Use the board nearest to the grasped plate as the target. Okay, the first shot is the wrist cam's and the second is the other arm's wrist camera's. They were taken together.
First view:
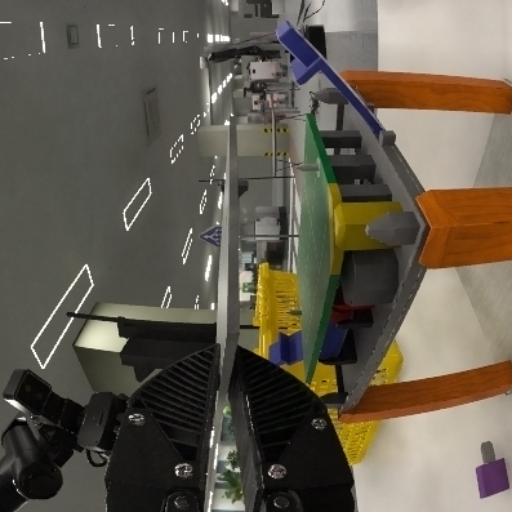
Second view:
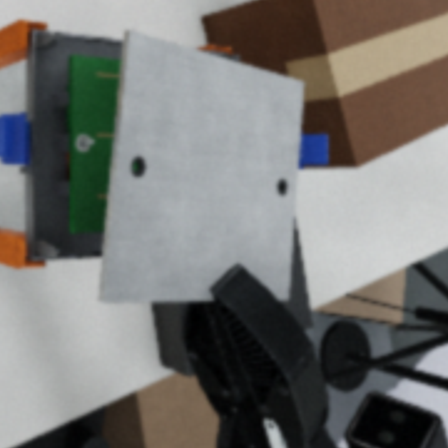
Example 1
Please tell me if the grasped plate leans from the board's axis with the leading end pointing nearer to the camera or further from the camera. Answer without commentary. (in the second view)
nearer

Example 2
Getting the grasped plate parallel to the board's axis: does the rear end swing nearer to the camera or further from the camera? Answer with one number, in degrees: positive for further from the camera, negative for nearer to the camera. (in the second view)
-6.8

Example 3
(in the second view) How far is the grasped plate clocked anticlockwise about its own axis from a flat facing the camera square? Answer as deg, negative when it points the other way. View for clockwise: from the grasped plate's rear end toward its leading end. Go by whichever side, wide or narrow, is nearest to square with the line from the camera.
-2.2

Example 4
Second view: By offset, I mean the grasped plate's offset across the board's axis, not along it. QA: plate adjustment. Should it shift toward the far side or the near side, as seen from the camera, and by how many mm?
Far side, 8.5 mm

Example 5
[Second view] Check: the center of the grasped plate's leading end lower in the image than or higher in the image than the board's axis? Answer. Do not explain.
lower

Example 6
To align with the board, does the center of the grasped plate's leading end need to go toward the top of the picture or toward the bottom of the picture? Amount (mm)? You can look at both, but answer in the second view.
18.7 mm up

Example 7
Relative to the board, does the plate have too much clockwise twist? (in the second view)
Yes.

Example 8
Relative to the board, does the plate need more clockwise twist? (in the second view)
No.

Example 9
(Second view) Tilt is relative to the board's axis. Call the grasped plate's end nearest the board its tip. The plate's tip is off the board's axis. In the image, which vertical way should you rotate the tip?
Down

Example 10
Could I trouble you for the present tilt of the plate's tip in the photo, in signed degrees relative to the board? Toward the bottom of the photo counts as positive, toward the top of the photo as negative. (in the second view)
-3.8°
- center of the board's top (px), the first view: [309, 254]
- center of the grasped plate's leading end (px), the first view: [227, 289]
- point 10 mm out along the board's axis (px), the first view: [292, 254]
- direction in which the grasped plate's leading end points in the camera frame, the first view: [1.00, 0.05, 0.00]
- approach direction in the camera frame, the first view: [0.99, -0.02, -0.12]
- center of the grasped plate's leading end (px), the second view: [210, 177]
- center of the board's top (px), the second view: [163, 145]
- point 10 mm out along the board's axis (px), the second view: [174, 144]
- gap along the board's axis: 45.6 mm
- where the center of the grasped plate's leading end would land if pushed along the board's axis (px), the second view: [153, 177]
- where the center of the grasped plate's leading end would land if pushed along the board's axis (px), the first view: [311, 288]

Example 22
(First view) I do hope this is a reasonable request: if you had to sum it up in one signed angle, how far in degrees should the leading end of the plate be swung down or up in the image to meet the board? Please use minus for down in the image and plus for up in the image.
+2.0°

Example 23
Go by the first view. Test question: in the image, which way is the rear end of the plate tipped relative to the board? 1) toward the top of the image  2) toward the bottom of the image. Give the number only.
1

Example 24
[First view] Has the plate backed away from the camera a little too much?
No
